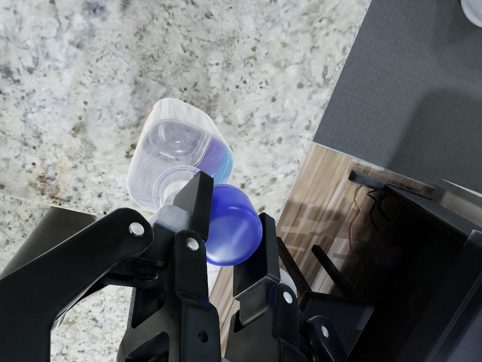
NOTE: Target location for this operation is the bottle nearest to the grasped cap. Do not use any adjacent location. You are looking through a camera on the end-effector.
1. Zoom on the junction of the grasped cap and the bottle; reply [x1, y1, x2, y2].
[110, 100, 300, 290]
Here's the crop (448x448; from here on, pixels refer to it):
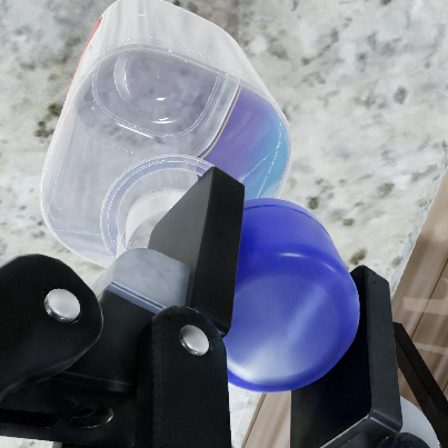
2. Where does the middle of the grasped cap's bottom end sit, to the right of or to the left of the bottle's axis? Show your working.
Leading end at [260, 267], bottle at [177, 257]
Gap along the axis ≈ 10.7 mm
Pushed straight on, it lands at [253, 245]
Its miss has a component of 76.5 px to the right
Scale that way ≈ 4.75 px/mm
Offset = 76.5 / 4.75 = 16.1 mm
=> right
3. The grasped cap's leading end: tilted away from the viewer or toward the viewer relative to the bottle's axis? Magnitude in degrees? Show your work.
Leading end at [260, 267]
20 mm back along its center line: [278, 317]
If it were straight, that would be at [277, 317]
The difference has a component of 0.1 px away from the viewer
At about 4.85 px/mm, that's 0.1 / 4.85 = 0.0 mm
Its tail end leans asin(0.0 / 20) = 0° that way
=> 0°
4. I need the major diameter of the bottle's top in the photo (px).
121 px
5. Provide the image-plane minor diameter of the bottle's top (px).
107 px
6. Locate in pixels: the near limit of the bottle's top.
[164, 203]
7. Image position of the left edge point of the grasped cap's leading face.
[185, 285]
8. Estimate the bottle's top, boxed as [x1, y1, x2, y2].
[116, 202, 237, 309]
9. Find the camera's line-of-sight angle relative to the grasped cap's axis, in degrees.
28°
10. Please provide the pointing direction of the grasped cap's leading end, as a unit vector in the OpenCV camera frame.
[-0.21, -0.35, 0.91]
